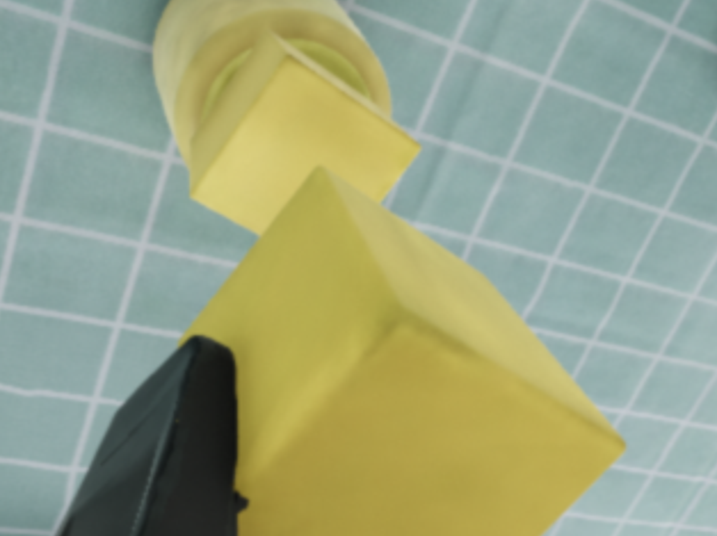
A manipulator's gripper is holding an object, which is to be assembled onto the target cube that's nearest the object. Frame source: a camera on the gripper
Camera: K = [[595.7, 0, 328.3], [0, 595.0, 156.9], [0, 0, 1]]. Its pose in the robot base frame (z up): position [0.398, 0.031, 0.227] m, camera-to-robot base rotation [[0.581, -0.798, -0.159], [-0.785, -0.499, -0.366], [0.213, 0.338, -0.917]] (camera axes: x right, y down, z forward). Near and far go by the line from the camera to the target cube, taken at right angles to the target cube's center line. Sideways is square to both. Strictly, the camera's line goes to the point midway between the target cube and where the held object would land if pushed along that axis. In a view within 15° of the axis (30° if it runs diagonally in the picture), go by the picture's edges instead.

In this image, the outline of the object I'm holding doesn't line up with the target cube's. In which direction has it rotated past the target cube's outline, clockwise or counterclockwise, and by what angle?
Clockwise, 2.1°.
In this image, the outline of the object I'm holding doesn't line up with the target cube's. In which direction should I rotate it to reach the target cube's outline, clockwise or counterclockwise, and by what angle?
Counterclockwise, 2.1°.
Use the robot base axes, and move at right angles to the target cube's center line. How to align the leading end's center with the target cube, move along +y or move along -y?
+y
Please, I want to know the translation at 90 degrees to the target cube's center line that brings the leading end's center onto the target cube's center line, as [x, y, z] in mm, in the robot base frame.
[8.4, 3.4, 0.0]
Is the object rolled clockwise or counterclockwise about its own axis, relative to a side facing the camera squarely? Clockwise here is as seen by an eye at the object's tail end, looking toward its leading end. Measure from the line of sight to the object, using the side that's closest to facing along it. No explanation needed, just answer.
counterclockwise
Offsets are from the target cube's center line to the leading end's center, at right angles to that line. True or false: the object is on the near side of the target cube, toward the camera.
False
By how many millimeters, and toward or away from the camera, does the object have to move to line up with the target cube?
7.4 mm toward the camera.
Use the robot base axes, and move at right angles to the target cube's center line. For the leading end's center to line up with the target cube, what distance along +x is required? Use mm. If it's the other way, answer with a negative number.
8.4
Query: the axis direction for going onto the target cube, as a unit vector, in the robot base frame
[0.00, 0.00, -1.00]
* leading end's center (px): (337, 307)
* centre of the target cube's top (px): (309, 172)
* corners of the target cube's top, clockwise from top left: (287, 51), (425, 147), (328, 275), (186, 198)
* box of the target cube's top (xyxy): [186, 51, 425, 275]
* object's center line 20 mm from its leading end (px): (373, 402)
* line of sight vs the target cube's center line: 23.9 degrees
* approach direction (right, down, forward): [-0.21, -0.34, 0.92]
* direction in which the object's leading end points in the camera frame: [-0.21, -0.35, 0.91]
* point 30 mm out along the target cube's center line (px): (345, 241)
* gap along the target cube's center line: 34.2 mm
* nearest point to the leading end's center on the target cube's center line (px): (352, 255)
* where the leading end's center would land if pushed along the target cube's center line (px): (299, 212)
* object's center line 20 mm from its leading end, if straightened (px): (374, 400)
